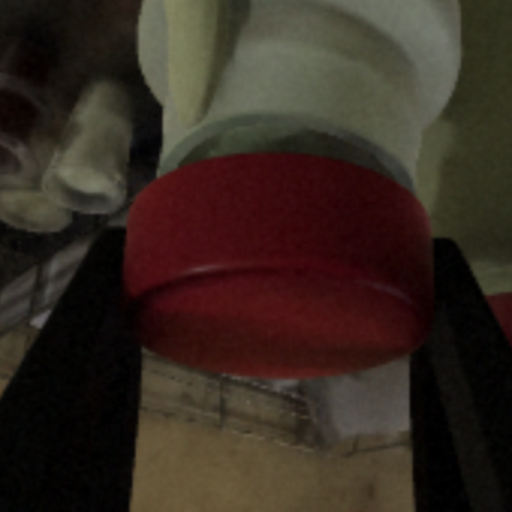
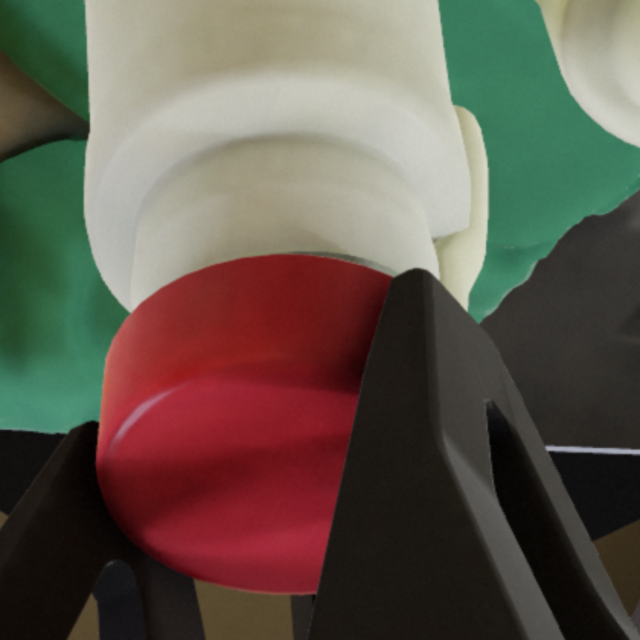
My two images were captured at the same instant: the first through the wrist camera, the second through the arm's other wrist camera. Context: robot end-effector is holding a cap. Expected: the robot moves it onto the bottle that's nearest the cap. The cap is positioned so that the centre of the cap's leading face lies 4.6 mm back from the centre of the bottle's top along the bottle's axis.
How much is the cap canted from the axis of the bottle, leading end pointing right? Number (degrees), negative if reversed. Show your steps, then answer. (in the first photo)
Leading end at [281, 237]
10 mm back along its center line: [279, 309]
If it were straight, that would be at [274, 307]
The difference has a component of 4.6 px right
At about 8.18 px/mm, that's 4.6 / 8.18 = 0.6 mm
Its rear end leans asin(0.6 / 10) = 3° that way, so its leading end points left
Answer: -3

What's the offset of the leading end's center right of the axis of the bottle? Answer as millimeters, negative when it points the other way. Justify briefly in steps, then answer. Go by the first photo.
Leading end at [281, 237], bottle at [282, 199]
Gap along the axis ≈ 4.6 mm
Pushed straight on, it lands at [284, 207]
Its miss has a component of 2.2 px right
Scale that way ≈ 7.72 px/mm
Offset = 2.2 / 7.72 = 0.3 mm
Answer: 0.3

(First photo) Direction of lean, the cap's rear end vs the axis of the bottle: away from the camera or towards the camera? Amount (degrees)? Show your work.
Leading end at [281, 237]
10 mm back along its center line: [279, 309]
If it were straight, that would be at [274, 307]
The difference has a component of 1.7 px away from the camera
At about 3.5 px/mm, that's 1.7 / 3.5 = 0.5 mm
Its rear end leans asin(0.5 / 10) = 3° that way, so its leading end points towards the camera
Answer: away, 3°

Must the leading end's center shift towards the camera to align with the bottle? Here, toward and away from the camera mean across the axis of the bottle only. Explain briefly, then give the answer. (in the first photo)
The first photo: leading end at [281, 237], bottle at [282, 199]
The second photo: leading end at [289, 387], bottle at [298, 363]
Let g be the gap along the axis, d the offset away from the first photo's camera, and s the offset to the right in the first photo
s ≈ 0.3 mm
In the first photo it looks 4.8 mm out along the axis: 0.83 g + 0.56 d = 4.8
In the second photo it looks 2.4 mm out along the axis: 0.74 g - 0.59 d + 0.33 s = 2.4
Solving: g = 4.6 mm, d = 1.8 mm
Answer: yes
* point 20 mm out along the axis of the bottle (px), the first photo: [269, 342]
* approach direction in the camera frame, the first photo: [0.05, -0.90, 0.44]
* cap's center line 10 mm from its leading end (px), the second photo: [288, 462]
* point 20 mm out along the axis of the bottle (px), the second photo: [311, 513]
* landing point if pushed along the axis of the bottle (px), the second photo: [286, 355]

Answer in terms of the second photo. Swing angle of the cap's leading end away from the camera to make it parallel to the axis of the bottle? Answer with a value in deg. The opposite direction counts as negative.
-1

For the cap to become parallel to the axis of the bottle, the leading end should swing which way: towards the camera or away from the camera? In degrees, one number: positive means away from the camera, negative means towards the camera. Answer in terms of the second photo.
-1

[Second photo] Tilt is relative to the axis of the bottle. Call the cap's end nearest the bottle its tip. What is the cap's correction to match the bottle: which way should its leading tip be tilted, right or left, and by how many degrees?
Left, 4 degrees
